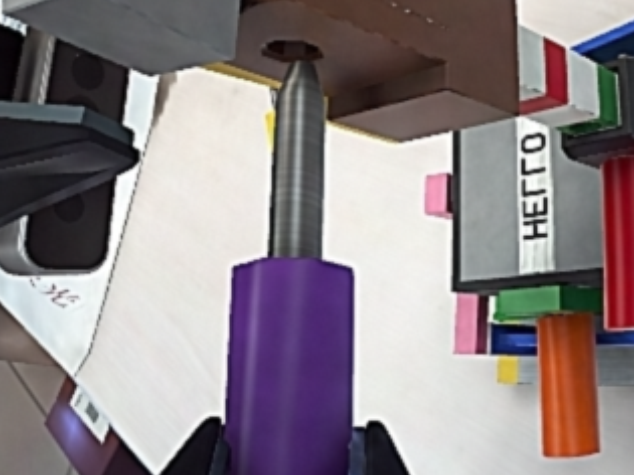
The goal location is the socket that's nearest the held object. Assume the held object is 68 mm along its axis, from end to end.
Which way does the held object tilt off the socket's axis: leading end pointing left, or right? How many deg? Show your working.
Leading end at (302, 65)
50 mm back along its center line: (290, 429)
If it were straight, that would be at (283, 428)
The difference has a component of 6.2 px right
At about 8.05 px/mm, that's 6.2 / 8.05 = 0.8 mm
Its tail end leans asin(0.8 / 50) = 1° that way, so its leading end points left
Final answer: left, 1 degree

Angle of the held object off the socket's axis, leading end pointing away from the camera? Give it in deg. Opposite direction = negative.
9

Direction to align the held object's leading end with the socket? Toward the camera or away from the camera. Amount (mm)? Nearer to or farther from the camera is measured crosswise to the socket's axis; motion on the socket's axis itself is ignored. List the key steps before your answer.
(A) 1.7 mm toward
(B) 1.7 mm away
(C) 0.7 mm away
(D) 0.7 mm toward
Leading end at (302, 65), socket at (291, 51)
Gap along the axis ≈ 2.6 mm
Pushed straight in, it lands at (303, 48)
Its miss has a component of 4.1 px toward the camera
Scale that way ≈ 2.46 px/mm
Offset = 4.1 / 2.46 = 1.7 mm
Final answer: B

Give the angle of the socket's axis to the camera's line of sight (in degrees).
70 degrees

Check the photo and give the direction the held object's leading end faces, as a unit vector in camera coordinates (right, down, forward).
[0.00, -0.85, 0.52]
